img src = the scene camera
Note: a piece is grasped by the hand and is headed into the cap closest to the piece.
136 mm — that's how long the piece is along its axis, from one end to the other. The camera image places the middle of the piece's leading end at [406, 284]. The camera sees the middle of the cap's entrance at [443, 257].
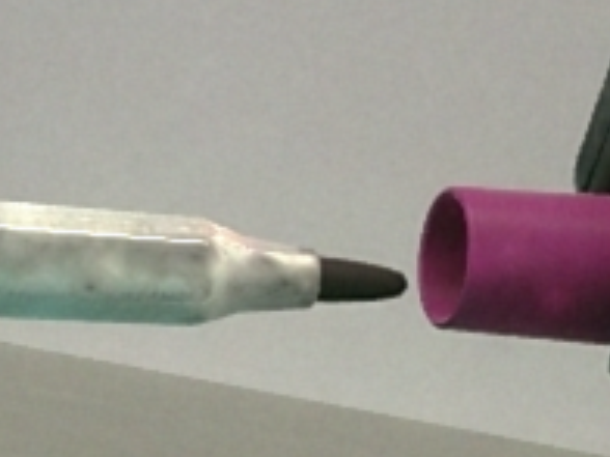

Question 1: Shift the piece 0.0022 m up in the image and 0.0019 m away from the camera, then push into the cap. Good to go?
No. Tilt the piece's rear end 3° towards the camera, pivoting on its leading end. Then make that move, and slide it straight in.
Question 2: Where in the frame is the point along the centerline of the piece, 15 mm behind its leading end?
[213, 273]
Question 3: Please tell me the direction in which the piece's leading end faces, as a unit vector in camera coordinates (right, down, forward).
[0.95, 0.06, 0.31]
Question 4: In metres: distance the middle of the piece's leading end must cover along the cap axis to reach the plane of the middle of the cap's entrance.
0.0035 m
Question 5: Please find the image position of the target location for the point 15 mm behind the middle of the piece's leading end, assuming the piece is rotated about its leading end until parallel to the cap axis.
[217, 269]
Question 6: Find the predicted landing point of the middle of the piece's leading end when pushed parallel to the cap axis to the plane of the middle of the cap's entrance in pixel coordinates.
[450, 288]
